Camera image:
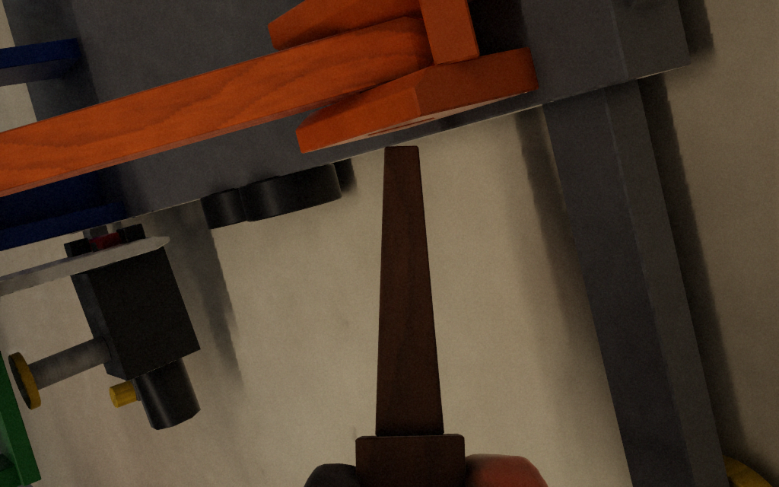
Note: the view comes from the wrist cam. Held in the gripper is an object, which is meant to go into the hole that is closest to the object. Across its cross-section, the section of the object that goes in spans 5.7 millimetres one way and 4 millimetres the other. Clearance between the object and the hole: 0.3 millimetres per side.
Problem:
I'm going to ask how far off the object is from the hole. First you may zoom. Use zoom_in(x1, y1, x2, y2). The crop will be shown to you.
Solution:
zoom_in(240, 50, 530, 340)
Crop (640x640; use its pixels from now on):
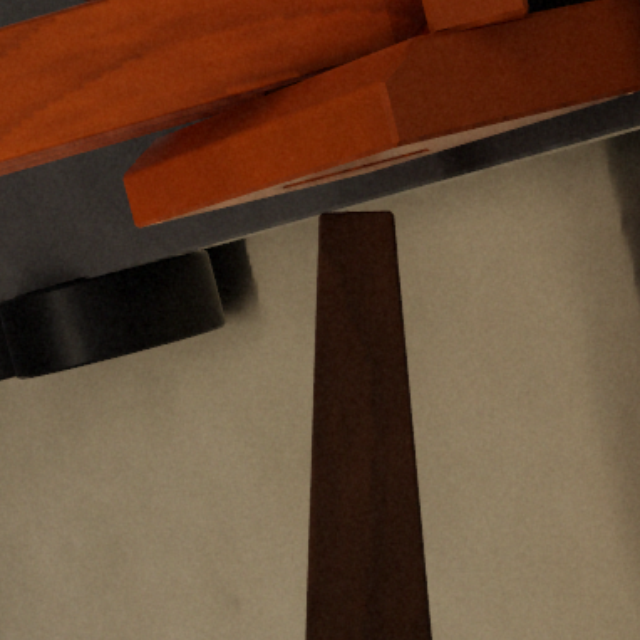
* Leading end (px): [356, 219]
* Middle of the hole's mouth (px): [351, 168]
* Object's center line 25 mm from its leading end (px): [367, 604]
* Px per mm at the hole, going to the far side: 0.5
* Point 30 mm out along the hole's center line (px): [472, 609]
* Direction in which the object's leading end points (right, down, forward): [-0.03, -0.98, 0.19]
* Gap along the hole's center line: 3.3 mm
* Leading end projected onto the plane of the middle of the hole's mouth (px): [343, 170]
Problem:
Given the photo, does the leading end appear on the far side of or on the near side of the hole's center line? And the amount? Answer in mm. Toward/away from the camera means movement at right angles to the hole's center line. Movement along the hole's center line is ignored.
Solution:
Hard to tell from this view: somewhere between 3.0 mm to the near side and 12.0 mm to the far side. A closer look or another angle would help.
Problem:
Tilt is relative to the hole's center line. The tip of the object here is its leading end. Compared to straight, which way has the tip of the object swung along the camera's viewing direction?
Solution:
Away from the camera
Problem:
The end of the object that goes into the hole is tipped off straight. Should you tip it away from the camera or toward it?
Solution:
toward
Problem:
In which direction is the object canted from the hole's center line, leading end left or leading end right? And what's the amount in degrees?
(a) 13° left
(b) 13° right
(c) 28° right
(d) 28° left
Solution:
b
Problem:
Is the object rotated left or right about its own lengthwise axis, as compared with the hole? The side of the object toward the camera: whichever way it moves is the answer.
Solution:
Right
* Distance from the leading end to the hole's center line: 0.6 mm
